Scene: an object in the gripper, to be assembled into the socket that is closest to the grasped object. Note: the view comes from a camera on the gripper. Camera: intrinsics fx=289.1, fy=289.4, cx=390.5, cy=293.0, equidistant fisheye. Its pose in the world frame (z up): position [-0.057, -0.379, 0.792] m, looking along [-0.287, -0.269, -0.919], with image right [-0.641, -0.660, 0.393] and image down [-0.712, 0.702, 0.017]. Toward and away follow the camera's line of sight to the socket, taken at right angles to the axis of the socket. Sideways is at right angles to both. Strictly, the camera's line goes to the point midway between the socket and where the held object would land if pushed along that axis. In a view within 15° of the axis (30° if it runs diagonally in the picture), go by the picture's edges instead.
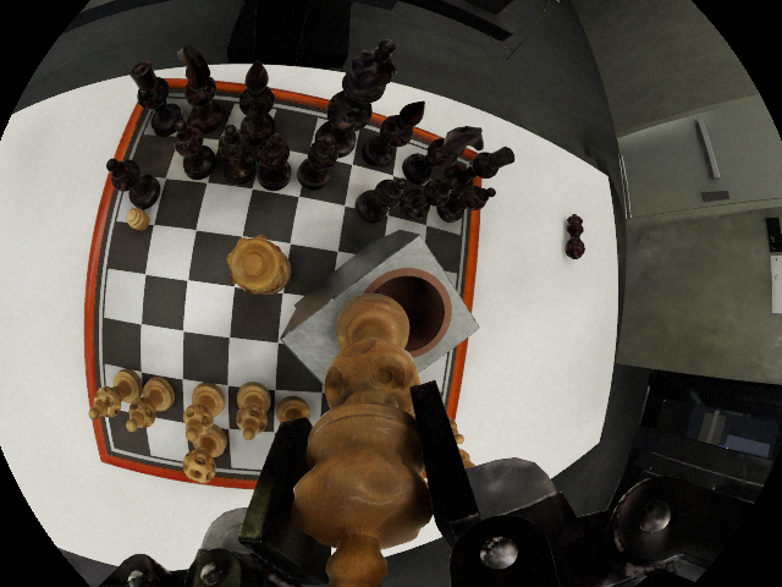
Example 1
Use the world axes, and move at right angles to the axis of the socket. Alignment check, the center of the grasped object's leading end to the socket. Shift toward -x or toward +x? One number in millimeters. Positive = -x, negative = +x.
+7.8
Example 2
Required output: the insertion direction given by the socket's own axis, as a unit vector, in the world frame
[0.00, -0.34, -0.94]
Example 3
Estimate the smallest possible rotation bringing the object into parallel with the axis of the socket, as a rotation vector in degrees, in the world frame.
[4, -3, 1]
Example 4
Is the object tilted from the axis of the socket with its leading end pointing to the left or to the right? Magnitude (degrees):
right, 5°
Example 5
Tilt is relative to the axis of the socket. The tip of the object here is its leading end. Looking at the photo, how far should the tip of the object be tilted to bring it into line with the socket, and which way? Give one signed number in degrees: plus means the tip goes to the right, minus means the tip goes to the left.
-5°
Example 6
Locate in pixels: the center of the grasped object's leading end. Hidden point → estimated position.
(372, 327)
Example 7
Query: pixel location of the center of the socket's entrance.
(405, 316)
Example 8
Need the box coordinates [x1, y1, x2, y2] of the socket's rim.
[365, 275, 444, 352]
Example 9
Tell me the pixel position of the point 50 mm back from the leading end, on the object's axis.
(373, 383)
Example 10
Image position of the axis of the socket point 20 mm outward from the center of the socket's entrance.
(414, 330)
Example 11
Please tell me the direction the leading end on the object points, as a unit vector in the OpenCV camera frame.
[-0.07, -0.26, 0.96]
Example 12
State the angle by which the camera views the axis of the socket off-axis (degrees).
22°
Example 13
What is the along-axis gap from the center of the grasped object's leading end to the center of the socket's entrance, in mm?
2.5 mm
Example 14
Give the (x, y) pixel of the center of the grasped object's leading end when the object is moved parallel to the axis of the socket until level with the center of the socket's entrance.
(372, 325)
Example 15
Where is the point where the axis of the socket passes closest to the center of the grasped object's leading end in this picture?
(406, 317)
